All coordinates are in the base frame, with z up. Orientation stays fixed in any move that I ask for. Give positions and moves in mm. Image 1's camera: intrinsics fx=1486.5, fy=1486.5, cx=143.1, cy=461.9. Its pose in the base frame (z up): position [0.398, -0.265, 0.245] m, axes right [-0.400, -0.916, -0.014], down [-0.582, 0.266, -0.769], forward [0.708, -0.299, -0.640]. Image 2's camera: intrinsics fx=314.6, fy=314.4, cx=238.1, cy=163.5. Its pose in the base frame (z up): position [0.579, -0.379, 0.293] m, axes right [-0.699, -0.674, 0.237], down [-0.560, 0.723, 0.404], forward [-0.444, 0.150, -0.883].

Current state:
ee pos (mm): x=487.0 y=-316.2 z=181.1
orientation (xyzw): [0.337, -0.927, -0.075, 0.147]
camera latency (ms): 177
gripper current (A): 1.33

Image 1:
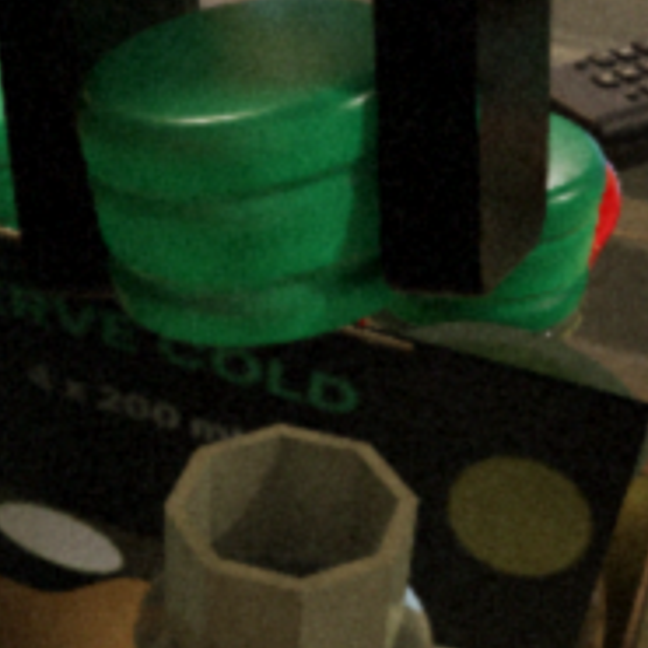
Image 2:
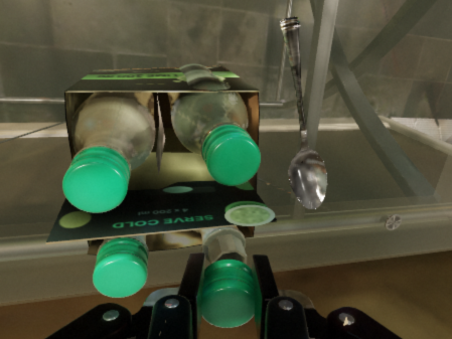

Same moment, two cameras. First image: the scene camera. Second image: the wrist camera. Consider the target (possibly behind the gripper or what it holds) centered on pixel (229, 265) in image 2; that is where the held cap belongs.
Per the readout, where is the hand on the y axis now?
-316.2 mm
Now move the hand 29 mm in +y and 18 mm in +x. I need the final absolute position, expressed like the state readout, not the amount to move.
x=505.0 y=-287.2 z=181.1
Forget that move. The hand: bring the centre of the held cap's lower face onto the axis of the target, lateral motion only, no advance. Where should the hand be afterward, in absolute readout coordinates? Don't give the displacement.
x=478.5 y=-313.9 z=181.1
